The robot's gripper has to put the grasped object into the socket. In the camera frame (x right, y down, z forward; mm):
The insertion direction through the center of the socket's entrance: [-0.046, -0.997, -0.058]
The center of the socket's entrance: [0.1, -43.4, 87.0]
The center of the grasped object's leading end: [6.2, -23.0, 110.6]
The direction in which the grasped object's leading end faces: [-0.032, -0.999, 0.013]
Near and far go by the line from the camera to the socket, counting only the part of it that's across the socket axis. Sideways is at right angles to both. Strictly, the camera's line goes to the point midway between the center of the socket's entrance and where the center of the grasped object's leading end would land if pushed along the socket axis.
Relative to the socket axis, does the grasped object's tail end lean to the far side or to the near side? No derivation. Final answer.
near side

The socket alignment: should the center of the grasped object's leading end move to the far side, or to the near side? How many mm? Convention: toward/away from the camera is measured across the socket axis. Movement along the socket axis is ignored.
near side, 23 mm

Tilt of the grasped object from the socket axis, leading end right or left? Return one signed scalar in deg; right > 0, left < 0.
1

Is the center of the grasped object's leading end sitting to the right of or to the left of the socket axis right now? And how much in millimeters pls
right, 4 mm
